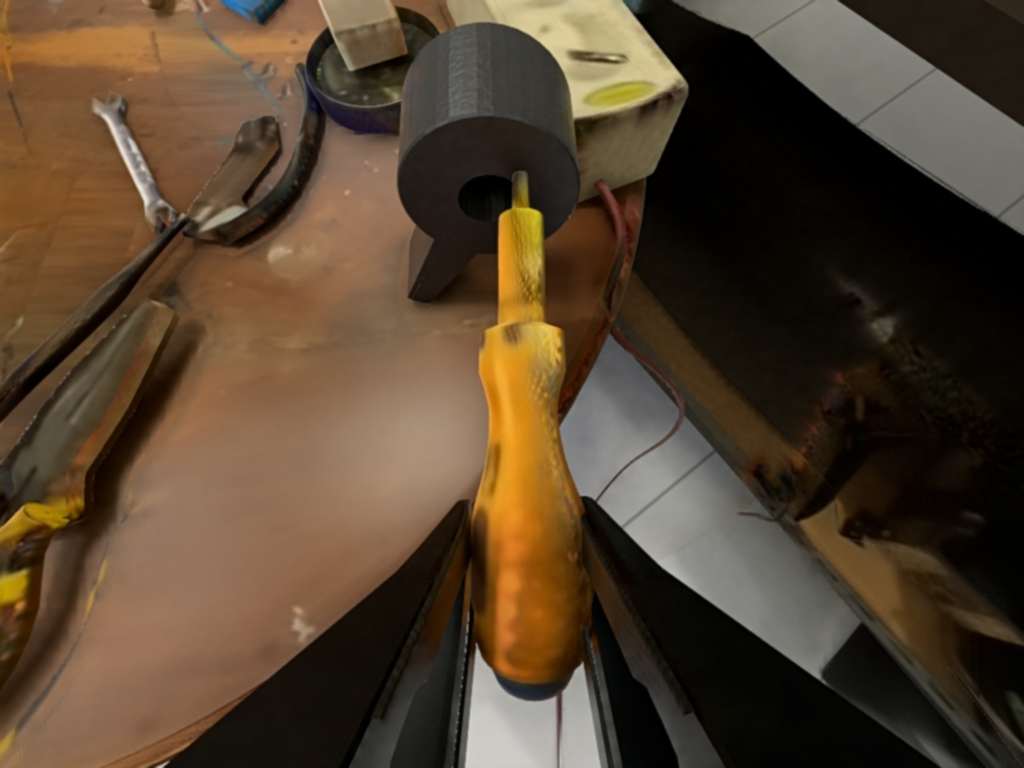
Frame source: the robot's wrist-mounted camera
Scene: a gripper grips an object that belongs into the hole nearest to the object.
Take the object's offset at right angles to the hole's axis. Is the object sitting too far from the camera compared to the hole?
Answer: No
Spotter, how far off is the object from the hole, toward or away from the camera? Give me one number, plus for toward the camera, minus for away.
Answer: +9 mm
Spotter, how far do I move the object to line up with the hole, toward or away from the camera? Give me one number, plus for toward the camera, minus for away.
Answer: -9 mm
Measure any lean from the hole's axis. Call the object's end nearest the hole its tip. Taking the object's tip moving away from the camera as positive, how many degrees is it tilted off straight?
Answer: -14°
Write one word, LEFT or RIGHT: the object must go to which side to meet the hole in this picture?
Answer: LEFT
